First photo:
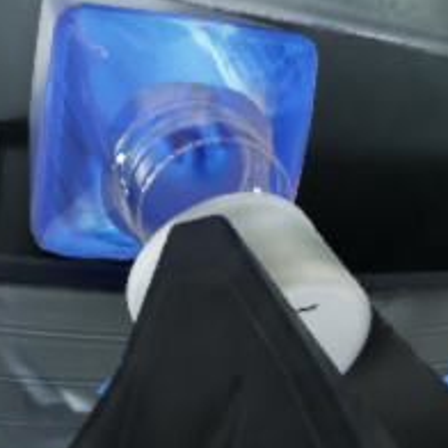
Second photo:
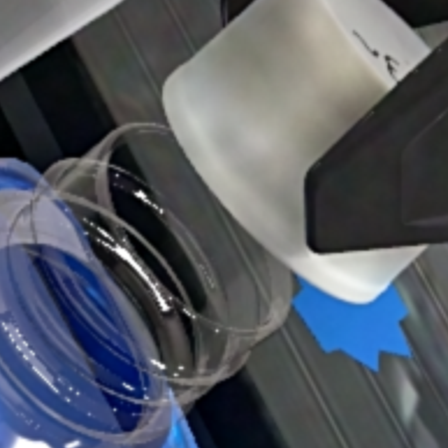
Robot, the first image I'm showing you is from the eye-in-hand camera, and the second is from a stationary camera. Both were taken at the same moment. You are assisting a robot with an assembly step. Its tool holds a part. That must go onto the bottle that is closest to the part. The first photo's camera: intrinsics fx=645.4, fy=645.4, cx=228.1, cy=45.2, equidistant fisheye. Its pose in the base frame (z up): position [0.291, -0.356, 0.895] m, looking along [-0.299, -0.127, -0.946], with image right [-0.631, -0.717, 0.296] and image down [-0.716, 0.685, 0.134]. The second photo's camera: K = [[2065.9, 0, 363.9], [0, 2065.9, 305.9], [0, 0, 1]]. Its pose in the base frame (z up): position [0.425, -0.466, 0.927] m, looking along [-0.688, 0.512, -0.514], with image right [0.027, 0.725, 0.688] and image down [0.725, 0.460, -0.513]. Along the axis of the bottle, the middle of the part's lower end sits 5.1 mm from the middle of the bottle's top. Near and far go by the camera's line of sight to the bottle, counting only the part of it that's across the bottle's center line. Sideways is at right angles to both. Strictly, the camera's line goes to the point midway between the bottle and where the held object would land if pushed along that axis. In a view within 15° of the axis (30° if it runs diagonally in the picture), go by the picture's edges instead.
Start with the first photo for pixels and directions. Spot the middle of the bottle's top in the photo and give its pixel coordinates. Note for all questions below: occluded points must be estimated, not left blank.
(217, 212)
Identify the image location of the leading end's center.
(224, 274)
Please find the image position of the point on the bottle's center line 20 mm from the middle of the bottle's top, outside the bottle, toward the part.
(249, 254)
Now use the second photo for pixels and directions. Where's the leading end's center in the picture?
(271, 189)
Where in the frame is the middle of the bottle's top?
(200, 226)
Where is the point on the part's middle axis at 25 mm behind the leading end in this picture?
(404, 65)
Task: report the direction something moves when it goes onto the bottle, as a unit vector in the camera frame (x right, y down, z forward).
[-0.69, 0.51, 0.51]
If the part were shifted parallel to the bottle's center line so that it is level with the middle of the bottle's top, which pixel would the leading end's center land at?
(246, 209)
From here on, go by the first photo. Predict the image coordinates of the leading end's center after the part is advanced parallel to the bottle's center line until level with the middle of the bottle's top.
(216, 263)
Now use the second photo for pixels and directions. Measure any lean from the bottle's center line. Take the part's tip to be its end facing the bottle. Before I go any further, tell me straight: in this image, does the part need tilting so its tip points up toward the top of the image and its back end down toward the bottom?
Yes
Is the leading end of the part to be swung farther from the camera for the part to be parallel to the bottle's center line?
Yes
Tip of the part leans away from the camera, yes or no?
No
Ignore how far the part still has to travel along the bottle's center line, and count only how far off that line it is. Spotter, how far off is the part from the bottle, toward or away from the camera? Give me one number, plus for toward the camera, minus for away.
-11.5 mm
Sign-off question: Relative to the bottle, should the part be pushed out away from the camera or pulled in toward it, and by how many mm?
In toward the camera, 11.5 mm
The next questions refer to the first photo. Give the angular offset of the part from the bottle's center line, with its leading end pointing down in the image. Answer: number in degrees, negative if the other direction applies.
-13
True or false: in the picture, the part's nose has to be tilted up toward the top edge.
False
